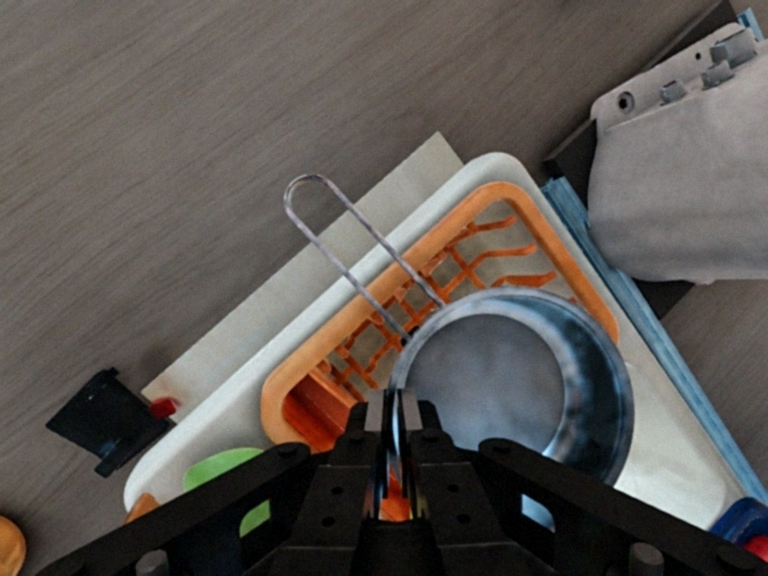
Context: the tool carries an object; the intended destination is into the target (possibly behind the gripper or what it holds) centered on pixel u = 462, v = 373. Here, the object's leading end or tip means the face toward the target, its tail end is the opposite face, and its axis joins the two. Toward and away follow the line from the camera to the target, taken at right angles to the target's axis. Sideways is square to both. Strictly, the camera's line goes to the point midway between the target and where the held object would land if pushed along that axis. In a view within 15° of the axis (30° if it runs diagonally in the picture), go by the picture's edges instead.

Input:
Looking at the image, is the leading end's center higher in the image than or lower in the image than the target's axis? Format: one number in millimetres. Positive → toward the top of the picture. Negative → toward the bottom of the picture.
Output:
-2.3
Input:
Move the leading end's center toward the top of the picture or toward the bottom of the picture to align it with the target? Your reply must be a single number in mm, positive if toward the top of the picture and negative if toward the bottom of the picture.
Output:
2.3
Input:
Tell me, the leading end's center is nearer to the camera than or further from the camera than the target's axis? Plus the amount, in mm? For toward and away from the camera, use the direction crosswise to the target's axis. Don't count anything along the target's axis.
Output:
10.4 mm further
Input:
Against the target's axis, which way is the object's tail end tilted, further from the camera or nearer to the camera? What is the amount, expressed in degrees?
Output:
10.7 degrees nearer
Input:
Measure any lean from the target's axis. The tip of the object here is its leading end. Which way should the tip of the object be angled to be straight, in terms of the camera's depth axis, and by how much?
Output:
Toward the camera, 10.7°
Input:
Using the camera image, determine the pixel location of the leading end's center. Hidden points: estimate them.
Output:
(485, 396)
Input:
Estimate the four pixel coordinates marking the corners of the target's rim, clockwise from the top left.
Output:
(267, 409), (507, 186), (620, 343), (420, 550)
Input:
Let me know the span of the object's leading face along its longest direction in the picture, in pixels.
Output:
192
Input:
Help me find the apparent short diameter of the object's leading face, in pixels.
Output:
182
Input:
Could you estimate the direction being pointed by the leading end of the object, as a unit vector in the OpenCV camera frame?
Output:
[-0.11, 0.02, 0.99]
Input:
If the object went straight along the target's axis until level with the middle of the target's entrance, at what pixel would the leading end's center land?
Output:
(475, 388)
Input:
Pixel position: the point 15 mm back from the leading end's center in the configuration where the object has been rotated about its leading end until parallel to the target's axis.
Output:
(503, 410)
